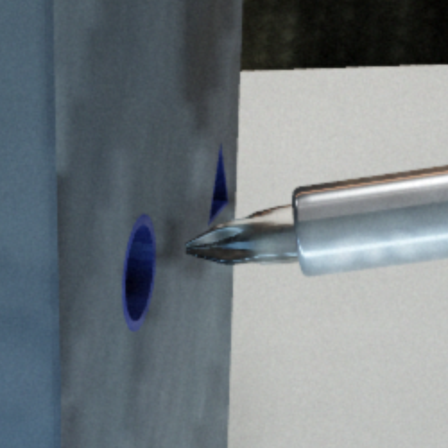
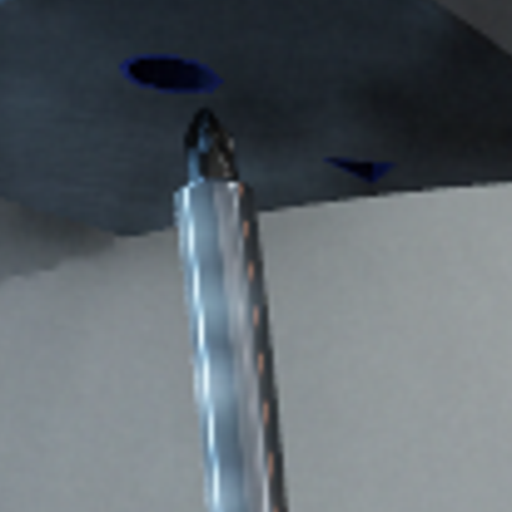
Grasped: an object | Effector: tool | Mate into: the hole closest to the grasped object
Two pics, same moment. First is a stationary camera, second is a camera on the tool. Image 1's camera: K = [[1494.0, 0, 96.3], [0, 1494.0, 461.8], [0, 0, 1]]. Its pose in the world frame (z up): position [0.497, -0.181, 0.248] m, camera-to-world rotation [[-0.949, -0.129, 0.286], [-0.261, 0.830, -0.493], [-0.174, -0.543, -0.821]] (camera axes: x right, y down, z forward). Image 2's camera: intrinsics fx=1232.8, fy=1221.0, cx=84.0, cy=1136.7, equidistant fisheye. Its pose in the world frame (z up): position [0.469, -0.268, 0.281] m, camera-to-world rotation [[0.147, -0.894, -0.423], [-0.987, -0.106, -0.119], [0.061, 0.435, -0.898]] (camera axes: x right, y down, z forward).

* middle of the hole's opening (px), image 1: [139, 273]
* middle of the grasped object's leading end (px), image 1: [185, 248]
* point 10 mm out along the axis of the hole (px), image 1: [230, 281]
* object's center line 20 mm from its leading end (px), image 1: [371, 222]
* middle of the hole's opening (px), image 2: [170, 74]
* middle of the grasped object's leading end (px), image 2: [204, 109]
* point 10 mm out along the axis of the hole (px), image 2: [159, 140]
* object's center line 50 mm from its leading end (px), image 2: [243, 468]
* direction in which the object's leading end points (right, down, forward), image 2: [-0.09, -0.92, -0.37]
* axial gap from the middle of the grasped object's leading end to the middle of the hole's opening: 3.8 mm
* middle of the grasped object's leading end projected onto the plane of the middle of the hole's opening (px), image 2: [208, 84]
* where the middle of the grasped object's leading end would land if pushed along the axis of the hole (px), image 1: [152, 245]
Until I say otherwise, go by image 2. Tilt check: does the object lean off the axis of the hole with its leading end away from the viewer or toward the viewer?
away
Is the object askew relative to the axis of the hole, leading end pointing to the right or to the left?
left
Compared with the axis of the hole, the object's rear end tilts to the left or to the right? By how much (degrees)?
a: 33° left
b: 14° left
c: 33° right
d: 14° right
d
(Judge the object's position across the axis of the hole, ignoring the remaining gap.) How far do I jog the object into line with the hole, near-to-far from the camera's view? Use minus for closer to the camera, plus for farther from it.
-1.4 mm
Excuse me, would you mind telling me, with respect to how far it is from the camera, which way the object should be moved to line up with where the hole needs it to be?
Nearer the camera
